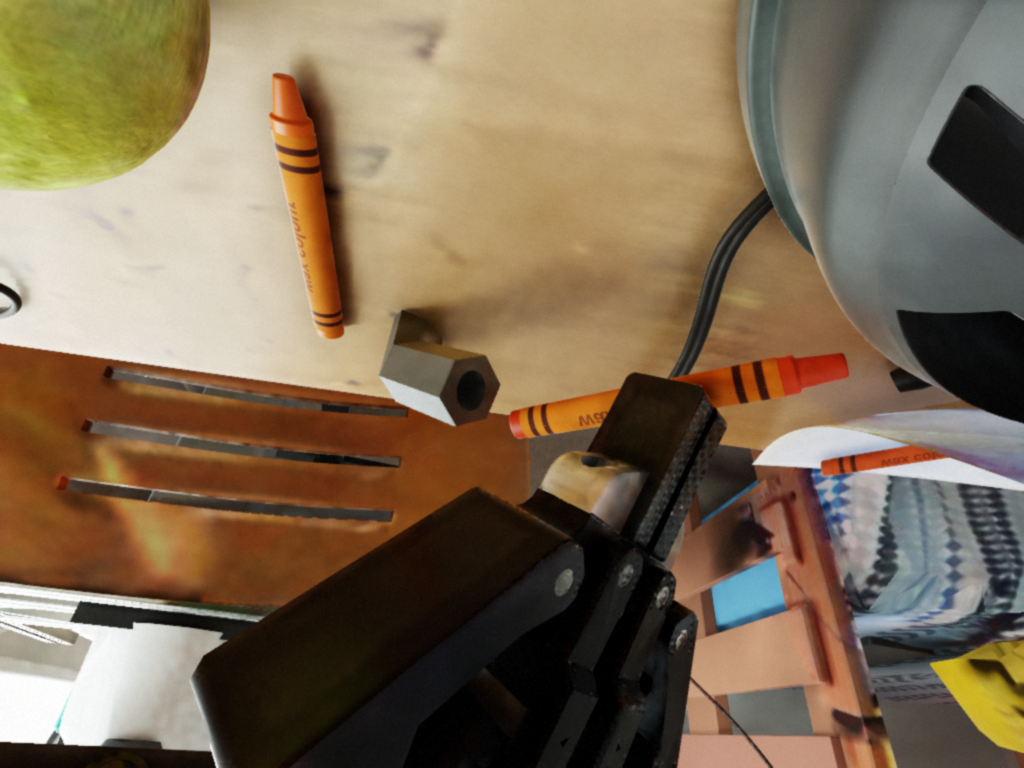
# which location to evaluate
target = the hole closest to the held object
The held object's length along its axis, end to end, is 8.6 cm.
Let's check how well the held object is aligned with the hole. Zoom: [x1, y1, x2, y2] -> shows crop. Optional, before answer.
[430, 360, 610, 540]
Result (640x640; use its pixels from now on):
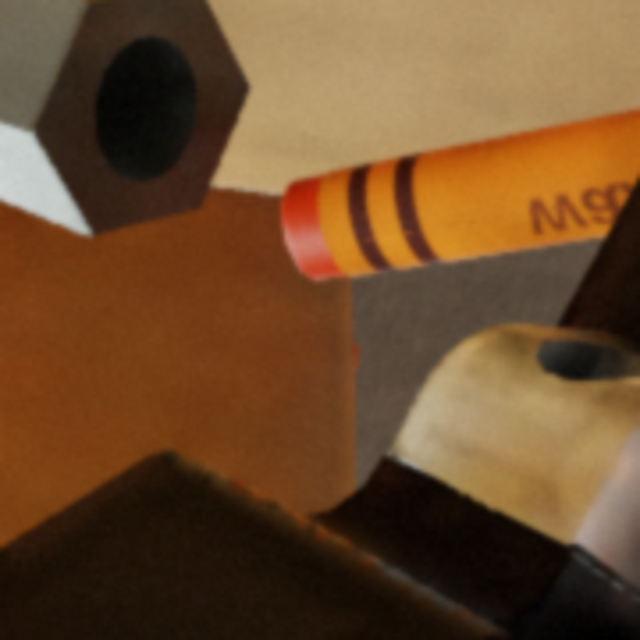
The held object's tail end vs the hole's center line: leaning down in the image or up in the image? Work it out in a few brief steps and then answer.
Leading end at [300, 231]
20 mm back along its center line: [502, 194]
If it were straight, that would be at [472, 293]
The difference has a component of 103.7 px up in the image
At about 12.77 px/mm, that's 103.7 / 12.77 = 8.1 mm
Its tail end leans asin(8.1 / 20) = 24° that way, so its leading end points down in the image
So: up
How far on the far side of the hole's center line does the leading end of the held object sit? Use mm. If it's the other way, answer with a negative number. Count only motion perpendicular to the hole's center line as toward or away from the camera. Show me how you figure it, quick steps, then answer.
Leading end at [300, 231], hole at [147, 109]
Gap along the axis ≈ 3.3 mm
Pushed straight in, it lands at [275, 221]
Its miss has a component of 157.5 px farther from the camera
Scale that way ≈ 8.9 px/mm
Offset = 157.5 / 8.9 = 17.7 mm
So: 17.7
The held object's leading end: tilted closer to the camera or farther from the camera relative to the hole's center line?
closer
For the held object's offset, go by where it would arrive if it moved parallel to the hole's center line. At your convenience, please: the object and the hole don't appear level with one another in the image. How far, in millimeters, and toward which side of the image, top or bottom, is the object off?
Toward the bottom, 5.4 mm
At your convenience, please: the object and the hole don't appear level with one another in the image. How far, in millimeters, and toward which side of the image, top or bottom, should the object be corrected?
Toward the top, 5.4 mm
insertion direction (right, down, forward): [-0.66, -0.18, 0.73]
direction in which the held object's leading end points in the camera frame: [-0.80, 0.19, 0.57]
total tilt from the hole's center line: 25 deg
